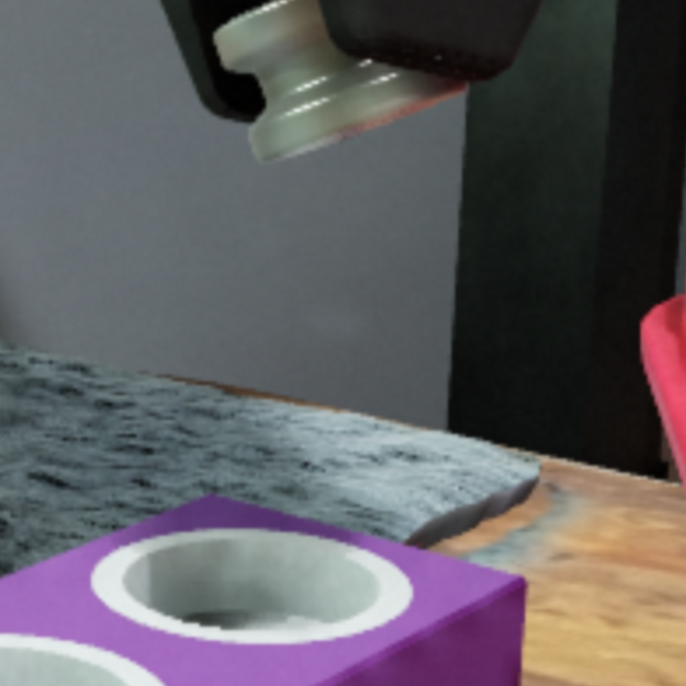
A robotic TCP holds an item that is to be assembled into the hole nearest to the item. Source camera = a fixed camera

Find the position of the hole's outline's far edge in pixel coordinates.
(255, 539)
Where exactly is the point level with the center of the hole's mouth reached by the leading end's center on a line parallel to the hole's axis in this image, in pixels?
(340, 584)
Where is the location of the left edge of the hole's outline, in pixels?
(122, 576)
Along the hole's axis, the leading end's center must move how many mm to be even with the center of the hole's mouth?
37.2 mm
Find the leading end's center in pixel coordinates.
(363, 128)
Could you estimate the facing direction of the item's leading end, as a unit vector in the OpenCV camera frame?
[0.34, 0.94, 0.04]
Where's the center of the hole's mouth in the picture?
(251, 582)
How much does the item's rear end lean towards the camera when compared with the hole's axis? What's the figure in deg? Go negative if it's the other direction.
-13
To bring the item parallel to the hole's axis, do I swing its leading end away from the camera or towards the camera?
away
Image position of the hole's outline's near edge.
(246, 630)
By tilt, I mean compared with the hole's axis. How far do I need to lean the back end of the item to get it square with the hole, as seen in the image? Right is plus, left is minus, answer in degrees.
22°
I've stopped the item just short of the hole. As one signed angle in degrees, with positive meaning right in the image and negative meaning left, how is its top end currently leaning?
-22°
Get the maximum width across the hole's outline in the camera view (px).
259
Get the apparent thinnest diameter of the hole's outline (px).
91
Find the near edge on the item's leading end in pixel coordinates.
(355, 126)
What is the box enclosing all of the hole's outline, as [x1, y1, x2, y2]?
[122, 539, 381, 630]
